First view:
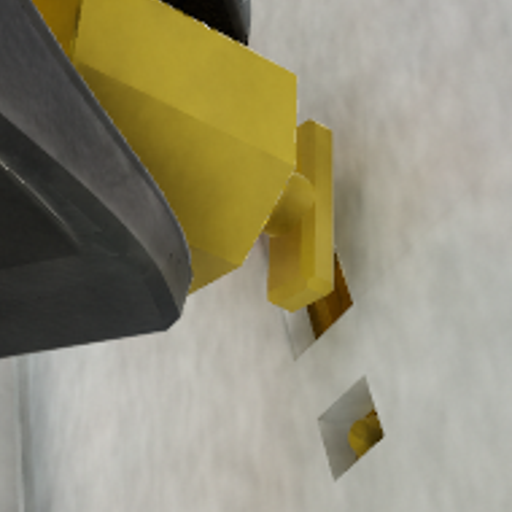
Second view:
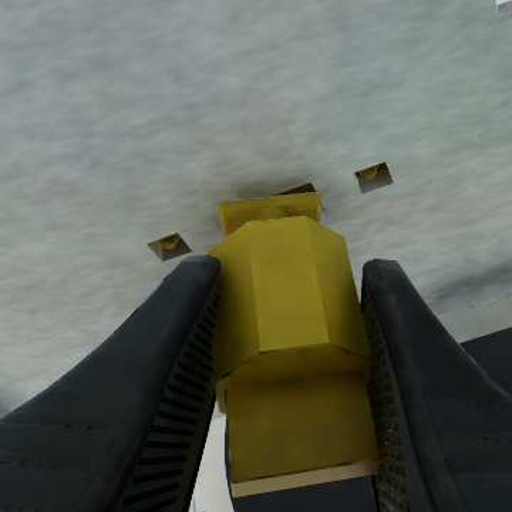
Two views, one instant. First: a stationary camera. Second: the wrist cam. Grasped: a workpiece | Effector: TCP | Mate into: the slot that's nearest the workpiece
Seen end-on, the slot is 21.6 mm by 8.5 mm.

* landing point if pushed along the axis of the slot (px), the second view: (267, 194)
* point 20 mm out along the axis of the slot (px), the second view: (280, 294)

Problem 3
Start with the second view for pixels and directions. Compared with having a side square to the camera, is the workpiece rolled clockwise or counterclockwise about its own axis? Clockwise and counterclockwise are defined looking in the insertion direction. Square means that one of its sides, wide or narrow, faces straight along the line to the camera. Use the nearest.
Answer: clockwise

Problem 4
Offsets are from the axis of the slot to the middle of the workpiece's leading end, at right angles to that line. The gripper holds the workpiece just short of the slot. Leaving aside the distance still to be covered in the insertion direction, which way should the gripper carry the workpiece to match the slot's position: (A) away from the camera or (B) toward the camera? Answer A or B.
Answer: A

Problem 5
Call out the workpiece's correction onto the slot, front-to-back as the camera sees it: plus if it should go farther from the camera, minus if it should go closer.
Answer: +6.2 mm
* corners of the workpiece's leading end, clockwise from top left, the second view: (217, 198), (318, 188), (317, 210), (220, 220)
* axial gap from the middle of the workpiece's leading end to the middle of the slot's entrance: 0.0029 m
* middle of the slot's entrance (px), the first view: (297, 253)
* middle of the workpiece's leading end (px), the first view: (317, 219)
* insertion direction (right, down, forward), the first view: [0.74, 0.45, 0.50]

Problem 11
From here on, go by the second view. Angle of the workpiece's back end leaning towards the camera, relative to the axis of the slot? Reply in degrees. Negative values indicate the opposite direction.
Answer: -1
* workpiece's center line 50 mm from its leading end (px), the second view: (304, 460)
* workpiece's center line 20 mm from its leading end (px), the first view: (165, 148)
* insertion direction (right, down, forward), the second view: [-0.17, -0.67, 0.72]

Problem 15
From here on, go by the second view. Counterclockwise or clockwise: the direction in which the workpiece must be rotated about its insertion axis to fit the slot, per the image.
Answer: counterclockwise

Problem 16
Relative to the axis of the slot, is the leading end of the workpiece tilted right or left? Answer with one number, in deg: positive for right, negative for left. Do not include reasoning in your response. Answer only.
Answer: 0

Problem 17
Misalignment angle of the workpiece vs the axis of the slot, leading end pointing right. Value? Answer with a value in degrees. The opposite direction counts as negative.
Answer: 0
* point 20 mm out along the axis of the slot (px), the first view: (151, 185)
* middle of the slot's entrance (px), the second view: (270, 213)
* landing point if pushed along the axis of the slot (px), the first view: (337, 229)
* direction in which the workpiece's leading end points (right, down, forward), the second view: [-0.17, -0.68, 0.71]
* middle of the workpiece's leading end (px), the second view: (269, 204)

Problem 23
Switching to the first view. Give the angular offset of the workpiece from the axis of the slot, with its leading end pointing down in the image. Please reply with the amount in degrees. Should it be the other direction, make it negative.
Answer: -1

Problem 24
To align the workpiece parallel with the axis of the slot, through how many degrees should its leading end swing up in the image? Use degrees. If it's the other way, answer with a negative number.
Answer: -1
